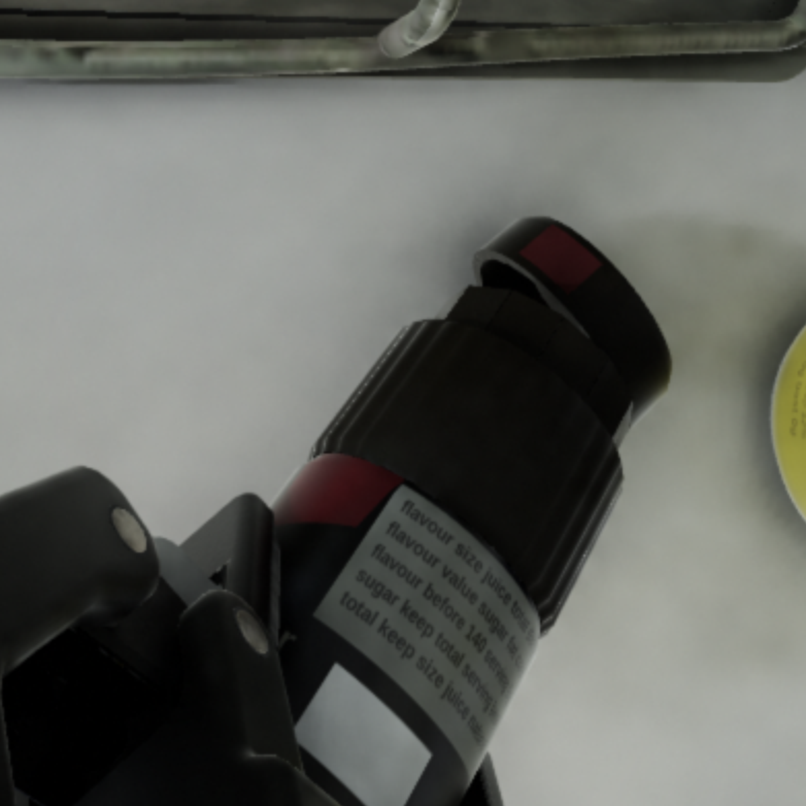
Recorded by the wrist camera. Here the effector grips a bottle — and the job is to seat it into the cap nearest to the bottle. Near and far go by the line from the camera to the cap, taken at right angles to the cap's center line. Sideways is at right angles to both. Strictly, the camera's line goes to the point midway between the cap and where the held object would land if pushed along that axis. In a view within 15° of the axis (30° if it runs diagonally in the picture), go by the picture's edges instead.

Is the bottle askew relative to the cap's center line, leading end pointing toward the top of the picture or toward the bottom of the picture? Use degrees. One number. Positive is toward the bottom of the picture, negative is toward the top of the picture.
-13
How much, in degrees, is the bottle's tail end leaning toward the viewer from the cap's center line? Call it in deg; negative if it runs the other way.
13
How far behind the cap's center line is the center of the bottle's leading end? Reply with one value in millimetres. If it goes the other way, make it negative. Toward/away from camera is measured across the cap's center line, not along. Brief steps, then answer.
Leading end at (536,363), cap at (547,341)
Gap along the axis ≈ 9.9 mm
Pushed straight in, it lands at (578,324)
Its miss has a component of 33.9 px toward the viewer
Scale that way ≈ 1.72 px/mm
Offset = 33.9 / 1.72 = 19.7 mm
=> -19.7
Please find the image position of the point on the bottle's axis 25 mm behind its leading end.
(455,491)
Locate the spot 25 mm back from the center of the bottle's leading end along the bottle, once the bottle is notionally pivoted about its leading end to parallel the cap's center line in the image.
(420,469)
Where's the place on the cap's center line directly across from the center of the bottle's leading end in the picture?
(508,377)
